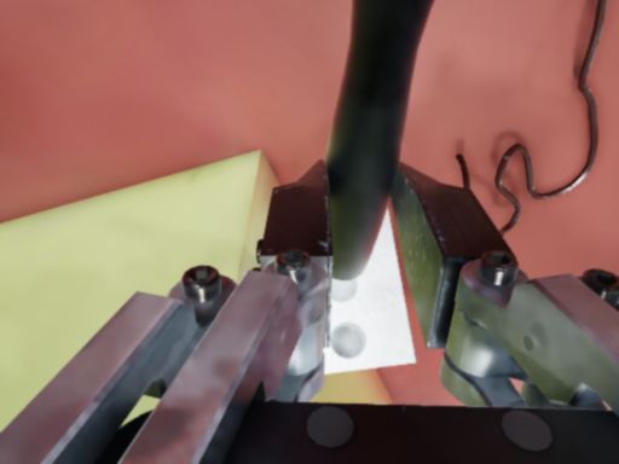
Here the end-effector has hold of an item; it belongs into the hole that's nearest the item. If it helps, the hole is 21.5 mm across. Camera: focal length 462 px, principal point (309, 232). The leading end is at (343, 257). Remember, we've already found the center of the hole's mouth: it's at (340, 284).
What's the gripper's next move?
Swing the item's rear end 2 deg left and 8 deg toward the bottom of the picture, pivoting on its leading end. Shift the item 1.2 mm right and 8.1 mm toward the top of the picture. Then push it straight in.
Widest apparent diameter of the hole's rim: 35 px
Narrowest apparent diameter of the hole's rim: 34 px
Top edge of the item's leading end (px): (342, 235)
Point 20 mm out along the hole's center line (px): (341, 278)

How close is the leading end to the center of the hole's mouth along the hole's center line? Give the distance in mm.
Hard to tell when looking along the axis: about 102 to 132 mm. A side view would help.
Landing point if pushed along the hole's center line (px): (338, 297)
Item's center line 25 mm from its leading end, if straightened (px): (345, 241)
